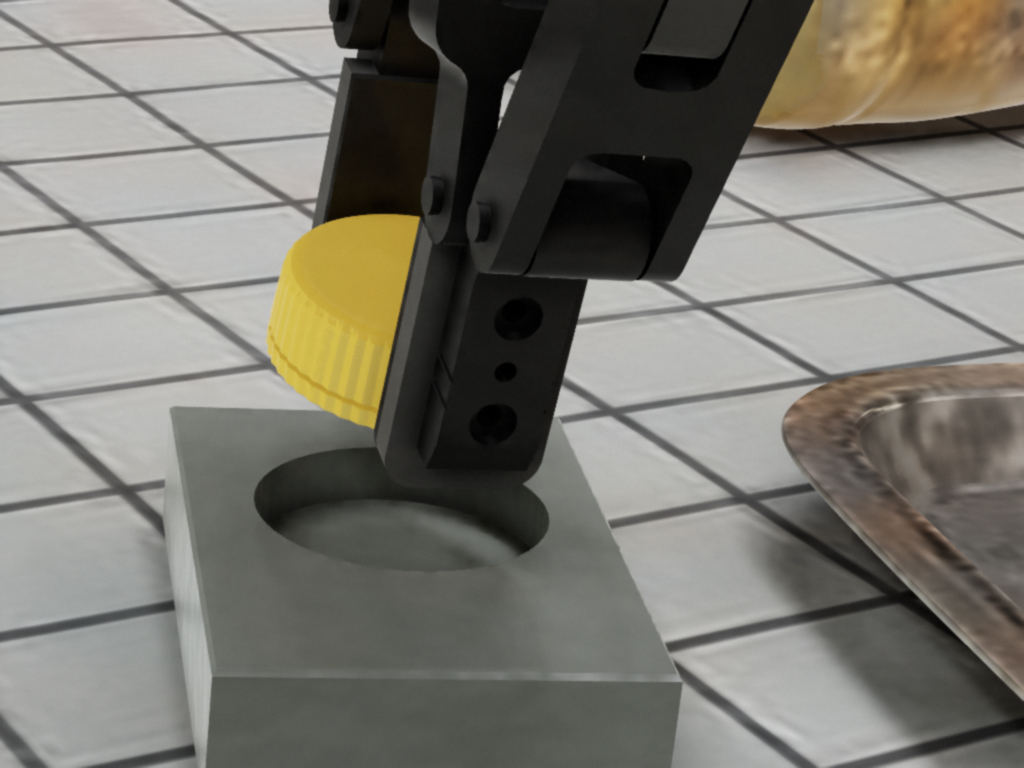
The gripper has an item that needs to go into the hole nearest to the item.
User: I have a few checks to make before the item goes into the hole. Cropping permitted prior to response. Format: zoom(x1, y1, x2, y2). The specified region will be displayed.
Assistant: zoom(160, 150, 650, 640)
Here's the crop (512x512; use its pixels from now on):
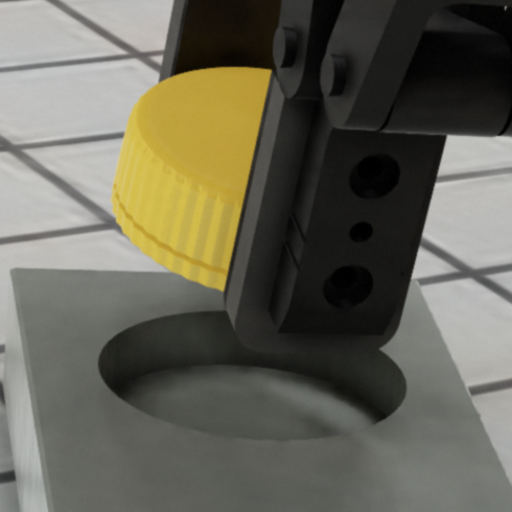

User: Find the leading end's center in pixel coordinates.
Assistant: [257, 221]

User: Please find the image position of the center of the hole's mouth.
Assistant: [253, 372]

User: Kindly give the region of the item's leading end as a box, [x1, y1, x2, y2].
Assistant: [111, 145, 402, 303]

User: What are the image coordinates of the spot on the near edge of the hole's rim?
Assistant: [246, 438]

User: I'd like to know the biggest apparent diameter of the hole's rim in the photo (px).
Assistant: 309 px

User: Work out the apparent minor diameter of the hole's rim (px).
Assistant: 127 px

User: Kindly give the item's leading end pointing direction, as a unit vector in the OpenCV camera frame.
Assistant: [-0.20, 0.84, 0.50]

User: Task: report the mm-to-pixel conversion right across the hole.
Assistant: 7.4

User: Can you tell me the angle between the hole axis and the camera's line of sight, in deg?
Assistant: 66°

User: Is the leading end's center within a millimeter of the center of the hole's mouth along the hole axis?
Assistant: No

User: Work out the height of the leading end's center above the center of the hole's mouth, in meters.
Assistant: 0.019 m

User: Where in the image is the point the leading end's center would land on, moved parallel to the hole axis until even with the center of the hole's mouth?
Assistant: [244, 351]

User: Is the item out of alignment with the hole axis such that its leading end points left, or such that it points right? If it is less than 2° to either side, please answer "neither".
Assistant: Left

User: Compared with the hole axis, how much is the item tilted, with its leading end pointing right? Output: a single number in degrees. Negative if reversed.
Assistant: -6

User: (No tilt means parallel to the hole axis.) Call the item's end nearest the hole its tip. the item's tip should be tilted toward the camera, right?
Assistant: yes

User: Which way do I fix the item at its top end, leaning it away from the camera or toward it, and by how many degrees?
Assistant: Away from the camera, 9°

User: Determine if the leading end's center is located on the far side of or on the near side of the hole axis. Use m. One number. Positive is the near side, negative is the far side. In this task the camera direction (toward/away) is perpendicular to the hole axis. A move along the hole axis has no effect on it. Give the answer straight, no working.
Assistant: -0.007

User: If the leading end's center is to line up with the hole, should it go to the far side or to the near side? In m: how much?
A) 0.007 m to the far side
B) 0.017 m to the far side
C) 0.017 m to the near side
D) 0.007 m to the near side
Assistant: D
